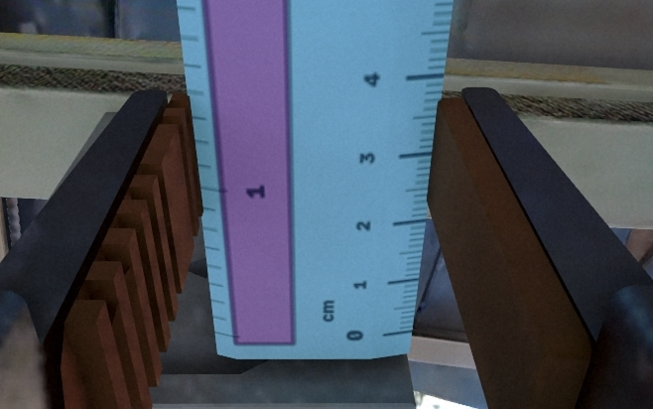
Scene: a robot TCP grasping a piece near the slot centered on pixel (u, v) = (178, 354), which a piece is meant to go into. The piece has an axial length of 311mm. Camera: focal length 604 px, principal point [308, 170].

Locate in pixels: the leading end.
[313, 354]
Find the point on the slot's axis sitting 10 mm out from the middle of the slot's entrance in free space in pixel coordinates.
[170, 308]
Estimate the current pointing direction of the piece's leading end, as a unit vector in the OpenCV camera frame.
[0.00, 0.85, 0.52]
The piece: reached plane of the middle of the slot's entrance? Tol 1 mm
No
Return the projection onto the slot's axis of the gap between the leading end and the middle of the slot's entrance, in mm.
3.4 mm
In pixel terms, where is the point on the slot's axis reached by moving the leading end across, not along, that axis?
[175, 339]
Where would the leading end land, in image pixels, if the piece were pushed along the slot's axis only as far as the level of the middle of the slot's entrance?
[313, 369]
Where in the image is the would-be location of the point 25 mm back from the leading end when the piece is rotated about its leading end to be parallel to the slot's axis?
[313, 219]
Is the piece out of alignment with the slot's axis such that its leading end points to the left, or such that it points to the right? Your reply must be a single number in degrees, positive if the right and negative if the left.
-0.1
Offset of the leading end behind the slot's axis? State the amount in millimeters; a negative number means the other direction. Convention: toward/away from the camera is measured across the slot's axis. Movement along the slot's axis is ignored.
-6.4
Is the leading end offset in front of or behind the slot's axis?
In front
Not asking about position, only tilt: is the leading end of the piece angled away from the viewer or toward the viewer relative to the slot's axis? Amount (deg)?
Away, 0.2 deg
